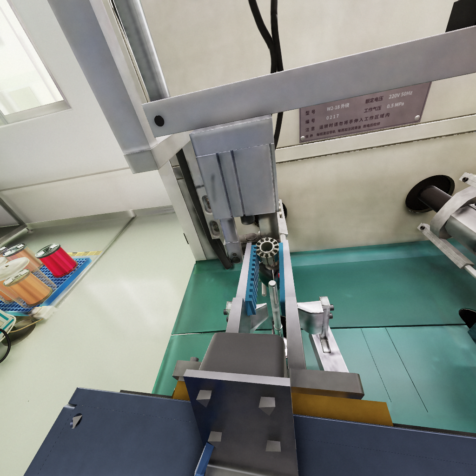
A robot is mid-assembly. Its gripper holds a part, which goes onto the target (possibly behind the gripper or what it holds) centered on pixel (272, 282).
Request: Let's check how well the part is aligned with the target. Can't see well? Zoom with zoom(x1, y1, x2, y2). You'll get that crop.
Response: zoom(210, 210, 310, 310)
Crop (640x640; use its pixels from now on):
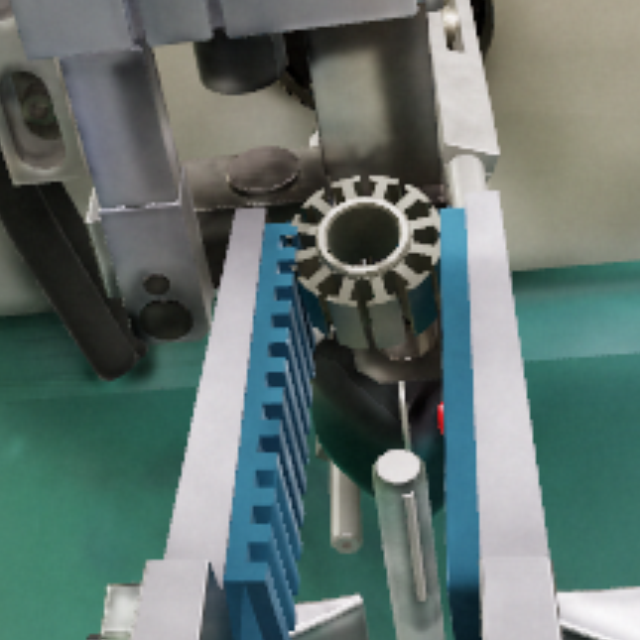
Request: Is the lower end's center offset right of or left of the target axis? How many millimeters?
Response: 0 mm
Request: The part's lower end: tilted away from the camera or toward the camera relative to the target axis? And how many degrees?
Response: away, 15°
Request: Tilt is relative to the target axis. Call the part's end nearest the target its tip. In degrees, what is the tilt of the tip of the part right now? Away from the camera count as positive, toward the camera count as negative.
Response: +15°
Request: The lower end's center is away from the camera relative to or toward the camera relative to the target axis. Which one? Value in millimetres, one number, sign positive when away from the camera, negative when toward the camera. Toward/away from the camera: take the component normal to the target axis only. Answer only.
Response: -6
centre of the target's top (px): (397, 465)
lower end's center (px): (374, 288)
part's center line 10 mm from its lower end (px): (364, 241)
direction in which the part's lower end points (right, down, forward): [0.23, 0.59, 0.77]
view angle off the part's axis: 33°
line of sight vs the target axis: 40°
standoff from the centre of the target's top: 39 mm
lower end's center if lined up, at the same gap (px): (370, 255)
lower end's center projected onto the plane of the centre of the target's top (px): (402, 499)
